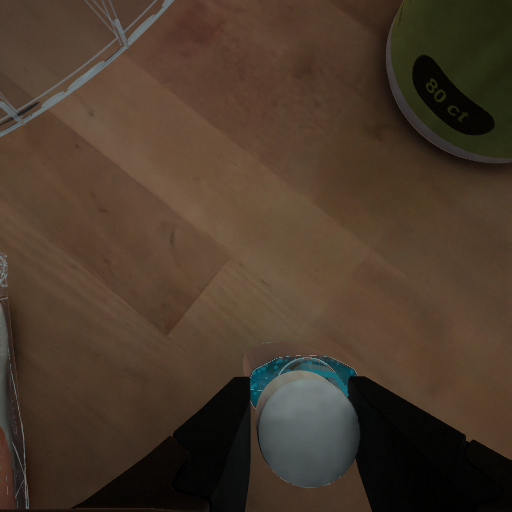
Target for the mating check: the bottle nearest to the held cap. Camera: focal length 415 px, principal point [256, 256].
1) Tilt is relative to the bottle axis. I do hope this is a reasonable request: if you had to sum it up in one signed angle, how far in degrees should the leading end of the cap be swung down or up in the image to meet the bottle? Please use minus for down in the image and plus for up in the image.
+4.1°

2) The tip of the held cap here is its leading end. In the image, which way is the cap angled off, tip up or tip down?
Tip down

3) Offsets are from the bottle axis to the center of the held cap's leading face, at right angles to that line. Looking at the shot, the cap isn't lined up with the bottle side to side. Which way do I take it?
Right

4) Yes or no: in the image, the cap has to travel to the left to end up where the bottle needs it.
No

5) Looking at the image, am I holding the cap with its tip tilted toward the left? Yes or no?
No

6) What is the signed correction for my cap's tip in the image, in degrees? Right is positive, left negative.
-3.0°

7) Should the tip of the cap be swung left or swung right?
It should be swung left.

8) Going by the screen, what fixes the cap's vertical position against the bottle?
Bring it higher

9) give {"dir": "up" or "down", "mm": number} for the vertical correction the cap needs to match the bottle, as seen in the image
{"dir": "up", "mm": 2.8}

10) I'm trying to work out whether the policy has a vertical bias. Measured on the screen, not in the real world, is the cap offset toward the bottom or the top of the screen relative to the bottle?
Bottom
